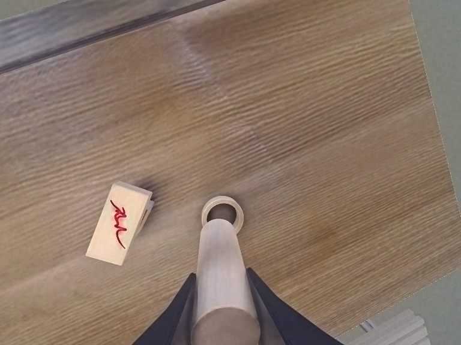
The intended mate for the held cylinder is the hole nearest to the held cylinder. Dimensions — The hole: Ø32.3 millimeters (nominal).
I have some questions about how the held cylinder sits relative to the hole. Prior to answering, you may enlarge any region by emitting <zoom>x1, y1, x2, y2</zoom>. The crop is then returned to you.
<zoom>100, 145, 300, 345</zoom>
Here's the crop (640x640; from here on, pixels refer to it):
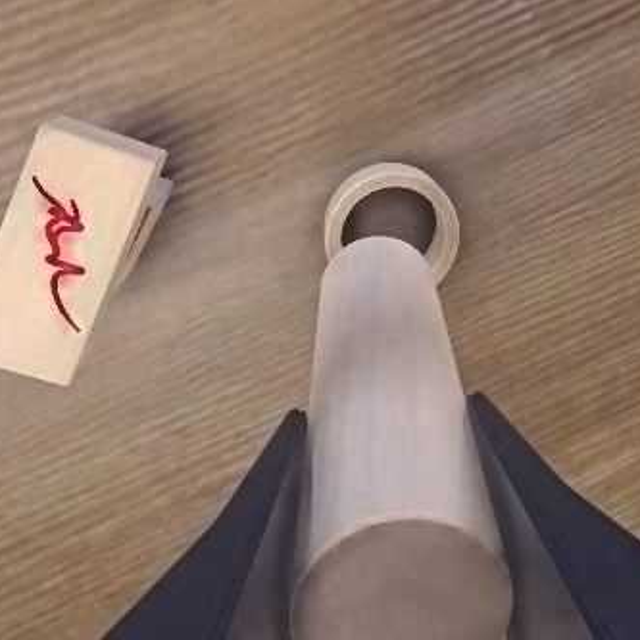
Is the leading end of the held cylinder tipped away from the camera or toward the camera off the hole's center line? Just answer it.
toward
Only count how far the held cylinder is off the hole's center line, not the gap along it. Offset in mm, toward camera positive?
-1 mm
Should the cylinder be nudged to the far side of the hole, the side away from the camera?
No
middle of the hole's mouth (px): (393, 238)
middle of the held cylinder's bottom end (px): (377, 289)
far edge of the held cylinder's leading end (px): (394, 337)
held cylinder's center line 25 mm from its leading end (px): (381, 341)
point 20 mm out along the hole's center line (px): (402, 261)
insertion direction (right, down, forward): [-0.16, -0.10, 0.98]
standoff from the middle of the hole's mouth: 30 mm
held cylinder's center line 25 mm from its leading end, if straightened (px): (389, 331)
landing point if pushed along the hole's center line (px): (367, 251)
